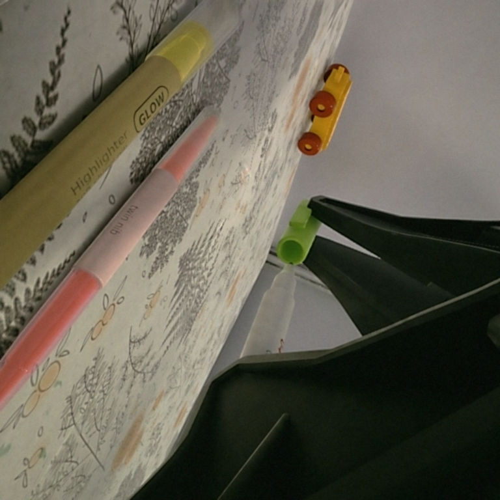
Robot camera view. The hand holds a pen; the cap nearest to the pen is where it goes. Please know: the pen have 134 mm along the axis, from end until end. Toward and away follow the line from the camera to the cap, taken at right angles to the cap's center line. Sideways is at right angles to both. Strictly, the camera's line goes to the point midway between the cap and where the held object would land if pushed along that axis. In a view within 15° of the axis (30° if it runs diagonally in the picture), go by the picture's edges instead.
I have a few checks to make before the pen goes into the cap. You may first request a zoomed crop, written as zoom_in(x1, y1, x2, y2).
zoom_in(240, 220, 340, 320)
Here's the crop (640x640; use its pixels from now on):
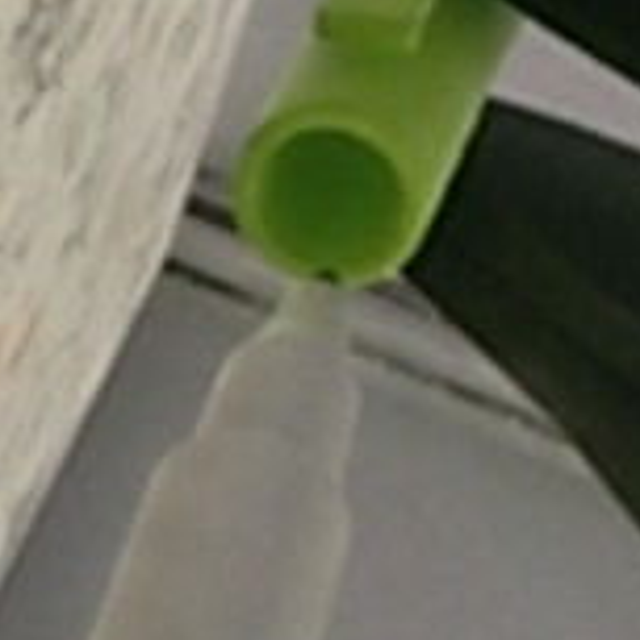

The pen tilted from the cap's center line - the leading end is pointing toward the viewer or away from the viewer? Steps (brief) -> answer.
Leading end at (329, 273)
30 mm back along its center line: (223, 592)
If it were straight, that would be at (209, 516)
The difference has a component of 64.6 px away from the viewer
At about 18.22 px/mm, that's 64.6 / 18.22 = 3.5 mm
Its rear end leans asin(3.5 / 30) = 7° that way, so its leading end points toward the viewer
So: toward

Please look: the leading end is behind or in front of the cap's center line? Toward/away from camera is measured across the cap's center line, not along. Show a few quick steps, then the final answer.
Leading end at (329, 273), cap at (328, 197)
Gap along the axis ≈ 2.8 mm
Pushed straight in, it lands at (338, 254)
Its miss has a component of 46.8 px away from the viewer
Scale that way ≈ 16.22 px/mm
Offset = 46.8 / 16.22 = 2.9 mm
So: behind

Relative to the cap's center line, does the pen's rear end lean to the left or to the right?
right
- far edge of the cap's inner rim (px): (297, 258)
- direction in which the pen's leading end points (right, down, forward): [0.24, -0.48, 0.84]
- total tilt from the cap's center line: 8 deg
